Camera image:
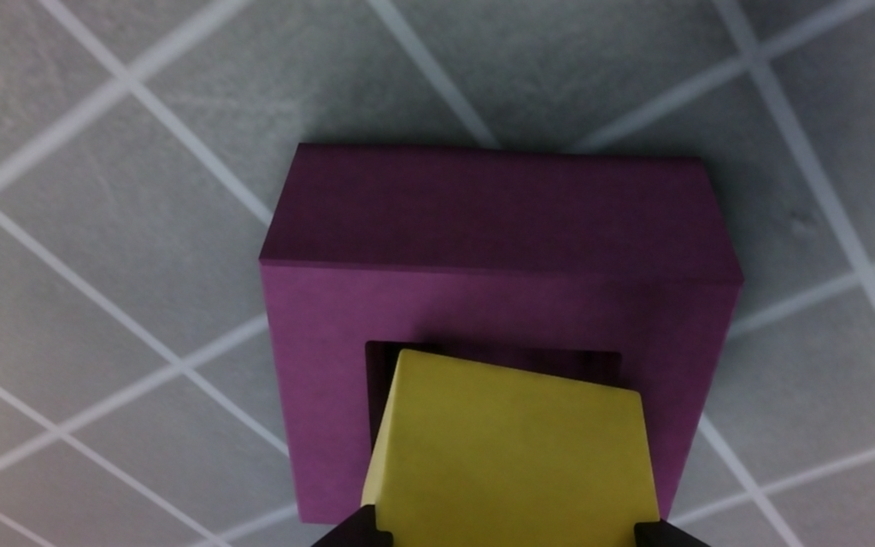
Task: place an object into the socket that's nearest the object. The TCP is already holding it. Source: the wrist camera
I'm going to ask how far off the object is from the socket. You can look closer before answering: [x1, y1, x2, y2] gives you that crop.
[260, 107, 700, 547]
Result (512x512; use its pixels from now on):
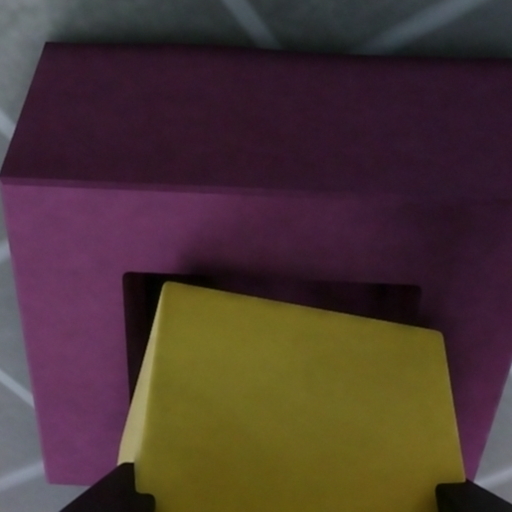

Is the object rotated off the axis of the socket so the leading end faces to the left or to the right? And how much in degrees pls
right, 0.4°

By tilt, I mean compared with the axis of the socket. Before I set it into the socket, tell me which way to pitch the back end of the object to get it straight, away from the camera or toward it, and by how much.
Toward the camera by 2.8°

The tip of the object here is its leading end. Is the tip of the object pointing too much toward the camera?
Yes

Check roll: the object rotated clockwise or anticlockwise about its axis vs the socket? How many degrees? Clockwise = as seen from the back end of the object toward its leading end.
clockwise, 11.2°

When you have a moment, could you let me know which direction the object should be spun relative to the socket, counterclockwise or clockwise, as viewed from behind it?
Counterclockwise

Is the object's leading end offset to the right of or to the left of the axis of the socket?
right

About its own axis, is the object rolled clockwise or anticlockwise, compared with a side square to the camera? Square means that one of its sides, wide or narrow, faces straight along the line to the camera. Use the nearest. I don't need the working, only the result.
clockwise

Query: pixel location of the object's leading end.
[271, 390]

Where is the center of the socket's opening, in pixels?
[266, 379]

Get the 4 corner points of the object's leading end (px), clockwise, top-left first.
[164, 277], [448, 330], [357, 481], [120, 441]

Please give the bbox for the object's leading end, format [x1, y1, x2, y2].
[120, 277, 448, 481]

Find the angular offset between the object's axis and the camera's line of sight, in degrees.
53.7°

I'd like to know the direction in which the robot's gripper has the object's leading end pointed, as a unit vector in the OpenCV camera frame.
[0.06, -0.67, 0.74]

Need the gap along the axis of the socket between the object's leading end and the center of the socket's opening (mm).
2.0 mm

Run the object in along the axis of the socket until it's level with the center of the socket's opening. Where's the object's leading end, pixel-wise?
[271, 378]

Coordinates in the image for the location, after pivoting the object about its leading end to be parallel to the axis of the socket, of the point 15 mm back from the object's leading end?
[271, 491]
